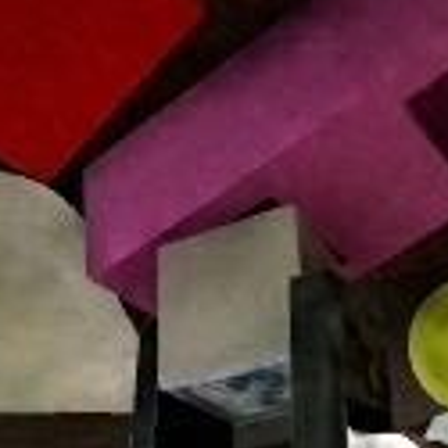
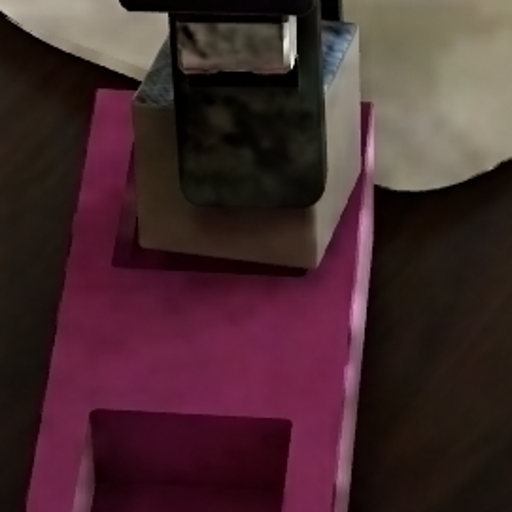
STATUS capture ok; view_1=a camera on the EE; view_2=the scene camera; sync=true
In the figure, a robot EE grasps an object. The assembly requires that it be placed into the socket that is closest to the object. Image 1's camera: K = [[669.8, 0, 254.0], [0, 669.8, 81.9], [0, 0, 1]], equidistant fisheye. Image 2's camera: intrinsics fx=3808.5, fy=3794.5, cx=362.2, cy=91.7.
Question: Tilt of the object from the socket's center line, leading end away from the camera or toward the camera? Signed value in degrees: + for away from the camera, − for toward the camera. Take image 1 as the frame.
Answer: -6.8
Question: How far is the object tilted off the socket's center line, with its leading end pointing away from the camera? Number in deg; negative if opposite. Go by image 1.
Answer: -6.8
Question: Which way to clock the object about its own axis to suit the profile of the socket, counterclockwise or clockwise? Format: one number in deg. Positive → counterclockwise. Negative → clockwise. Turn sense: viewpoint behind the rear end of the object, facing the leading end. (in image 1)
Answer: 10.0
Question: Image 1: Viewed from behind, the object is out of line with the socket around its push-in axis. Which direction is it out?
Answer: Clockwise
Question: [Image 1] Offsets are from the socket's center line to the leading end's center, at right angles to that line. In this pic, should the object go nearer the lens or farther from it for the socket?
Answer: Farther
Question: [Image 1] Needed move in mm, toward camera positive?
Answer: -7 mm
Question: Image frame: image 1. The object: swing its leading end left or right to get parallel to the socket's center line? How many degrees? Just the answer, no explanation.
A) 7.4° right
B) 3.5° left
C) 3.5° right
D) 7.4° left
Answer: D
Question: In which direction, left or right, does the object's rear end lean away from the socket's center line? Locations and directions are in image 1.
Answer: left
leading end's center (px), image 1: (256, 258)
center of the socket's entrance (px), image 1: (255, 267)
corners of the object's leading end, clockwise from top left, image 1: (156, 245), (291, 199), (345, 268), (227, 305)
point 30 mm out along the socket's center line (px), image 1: (290, 395)
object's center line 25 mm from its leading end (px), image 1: (269, 379)
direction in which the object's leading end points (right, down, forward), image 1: [-0.09, -0.69, 0.72]
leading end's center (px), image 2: (251, 210)
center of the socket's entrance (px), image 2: (218, 205)
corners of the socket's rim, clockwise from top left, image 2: (131, 136), (322, 146), (307, 277), (110, 267)
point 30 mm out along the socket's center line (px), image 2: (213, 68)
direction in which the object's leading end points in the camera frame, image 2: [0.03, 0.82, 0.57]
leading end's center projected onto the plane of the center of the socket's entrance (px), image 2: (252, 223)
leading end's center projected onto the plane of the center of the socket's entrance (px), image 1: (252, 246)
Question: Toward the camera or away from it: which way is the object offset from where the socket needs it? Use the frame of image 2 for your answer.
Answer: Toward
